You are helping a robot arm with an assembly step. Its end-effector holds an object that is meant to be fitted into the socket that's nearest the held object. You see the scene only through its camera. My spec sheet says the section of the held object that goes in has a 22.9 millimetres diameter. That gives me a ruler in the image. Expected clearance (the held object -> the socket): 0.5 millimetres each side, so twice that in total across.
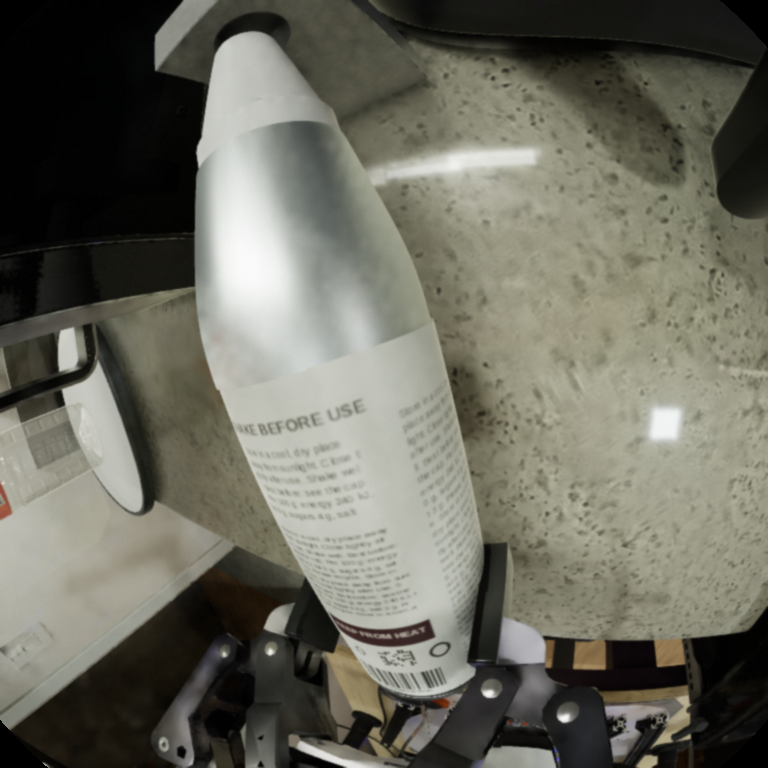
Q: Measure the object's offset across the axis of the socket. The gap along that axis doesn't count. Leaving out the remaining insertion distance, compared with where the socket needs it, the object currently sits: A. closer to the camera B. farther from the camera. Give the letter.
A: A
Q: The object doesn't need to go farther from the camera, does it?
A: Yes, it does.
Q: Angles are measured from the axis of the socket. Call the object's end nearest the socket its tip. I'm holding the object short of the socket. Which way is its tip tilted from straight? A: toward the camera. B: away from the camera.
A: A
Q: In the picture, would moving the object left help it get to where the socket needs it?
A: No
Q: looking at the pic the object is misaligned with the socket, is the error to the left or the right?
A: to the left
